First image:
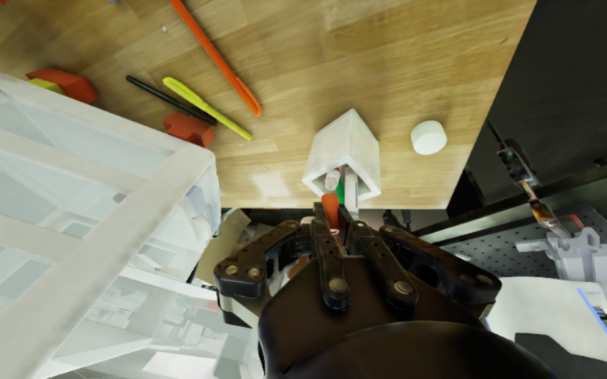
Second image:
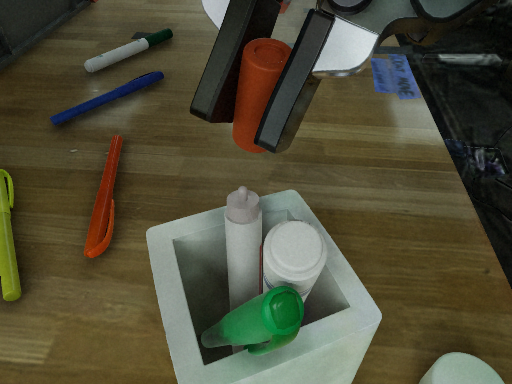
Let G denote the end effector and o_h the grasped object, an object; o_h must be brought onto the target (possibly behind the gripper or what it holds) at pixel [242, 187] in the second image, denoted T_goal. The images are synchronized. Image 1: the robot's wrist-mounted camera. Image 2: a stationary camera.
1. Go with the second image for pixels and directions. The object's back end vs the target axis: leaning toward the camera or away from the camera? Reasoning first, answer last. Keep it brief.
If it were straight, the object would be seen about 55° from end-on
It's seen about 44° from end-on
Its back end leans 55 - 44 = 11° toward the camera, so its leading end points away from the camera
So: Toward
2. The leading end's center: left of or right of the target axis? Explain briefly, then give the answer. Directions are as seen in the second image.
Leading end at (254, 135), target at (242, 187)
Gap along the axis ≈ 16.8 mm
Pushed straight on, it lands at (254, 172)
Its miss has a component of 12.5 px right
Scale that way ≈ 2.71 px/mm
Offset = 12.5 / 2.71 = 4.6 mm
So: Right
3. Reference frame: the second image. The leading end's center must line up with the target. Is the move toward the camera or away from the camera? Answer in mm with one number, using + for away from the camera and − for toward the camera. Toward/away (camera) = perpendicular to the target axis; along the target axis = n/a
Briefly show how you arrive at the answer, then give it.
The second image: leading end at (254, 135), target at (242, 187)
The first image: leading end at (329, 197), target at (329, 189)
Let g be the gap along the axis, d the offset away from the second image's camera, and s the offset to the right in the second image
s ≈ 4.6 mm
In the second image it looks 17.8 mm out along the axis: 0.73 g + 0.68 d - 0.02 s = 17.8
In the first image it looks 6.9 mm out along the axis: 0.77 g - 0.59 d - 0.26 s = 6.9
Solving: g = 16.8 mm, d = 8.2 mm
So: -8.2
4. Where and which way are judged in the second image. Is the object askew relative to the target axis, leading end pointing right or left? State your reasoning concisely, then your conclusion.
Leading end at (254, 135)
30 mm back along its center line: (268, 61)
If it were straight, that would be at (254, 49)
The difference has a component of 13.0 px right
At about 3.52 px/mm, that's 13.0 / 3.52 = 3.7 mm
Its back end leans asin(3.7 / 30) = 7° that way, so its leading end points left
So: Left
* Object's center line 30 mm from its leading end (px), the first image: (331, 228)
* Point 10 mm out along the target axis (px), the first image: (328, 197)
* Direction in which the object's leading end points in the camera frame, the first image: [0.02, -0.85, 0.52]
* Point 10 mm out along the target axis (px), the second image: (241, 166)
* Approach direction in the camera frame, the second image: [0.00, 0.72, 0.69]
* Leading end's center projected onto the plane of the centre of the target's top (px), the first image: (331, 184)
